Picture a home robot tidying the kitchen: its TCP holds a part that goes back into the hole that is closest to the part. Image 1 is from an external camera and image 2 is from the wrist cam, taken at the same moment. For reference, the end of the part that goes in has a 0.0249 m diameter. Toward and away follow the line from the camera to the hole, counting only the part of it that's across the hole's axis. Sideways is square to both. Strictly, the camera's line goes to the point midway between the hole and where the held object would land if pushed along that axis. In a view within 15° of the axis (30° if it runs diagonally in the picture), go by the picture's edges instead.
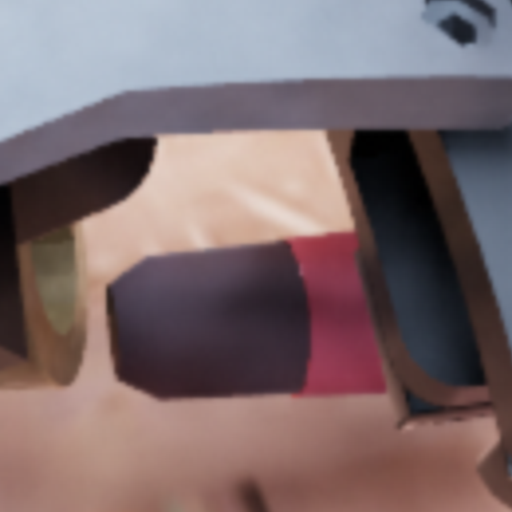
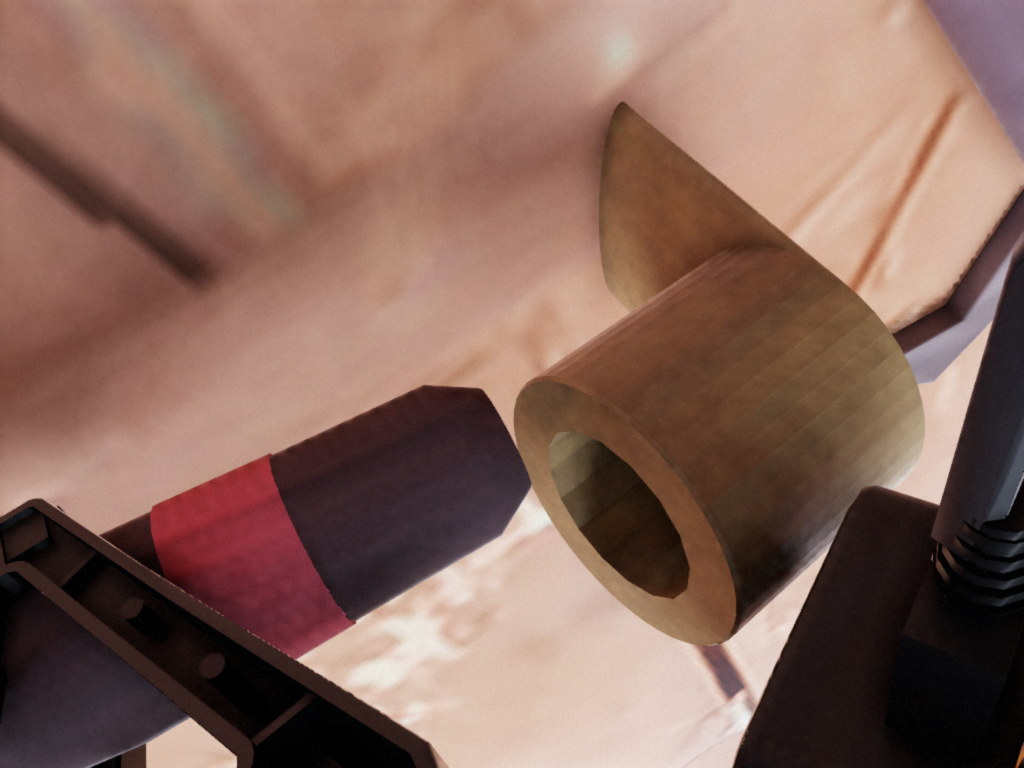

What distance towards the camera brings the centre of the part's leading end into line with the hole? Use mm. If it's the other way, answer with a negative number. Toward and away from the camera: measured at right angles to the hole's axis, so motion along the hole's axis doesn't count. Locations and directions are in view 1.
10.5
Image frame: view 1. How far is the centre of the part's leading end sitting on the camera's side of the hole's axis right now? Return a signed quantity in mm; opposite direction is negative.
-10.5
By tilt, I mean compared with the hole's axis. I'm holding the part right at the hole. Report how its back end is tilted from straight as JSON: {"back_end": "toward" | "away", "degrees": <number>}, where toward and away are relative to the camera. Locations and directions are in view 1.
{"back_end": "away", "degrees": 17}
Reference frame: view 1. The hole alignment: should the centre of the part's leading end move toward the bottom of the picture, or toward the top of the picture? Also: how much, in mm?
14.8 mm up
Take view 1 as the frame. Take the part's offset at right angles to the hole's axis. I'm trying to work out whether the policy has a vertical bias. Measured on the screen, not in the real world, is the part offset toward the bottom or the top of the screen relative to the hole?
Bottom
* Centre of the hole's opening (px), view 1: [54, 243]
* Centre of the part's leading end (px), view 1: [113, 332]
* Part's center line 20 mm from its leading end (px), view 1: [229, 322]
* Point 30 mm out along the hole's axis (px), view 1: [247, 225]
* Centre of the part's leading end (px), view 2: [505, 437]
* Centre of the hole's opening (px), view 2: [614, 515]
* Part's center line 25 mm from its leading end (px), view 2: [346, 520]
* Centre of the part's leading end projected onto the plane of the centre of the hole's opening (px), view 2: [535, 416]
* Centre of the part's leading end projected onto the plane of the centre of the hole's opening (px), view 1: [79, 334]
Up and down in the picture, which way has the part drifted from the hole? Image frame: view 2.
Up
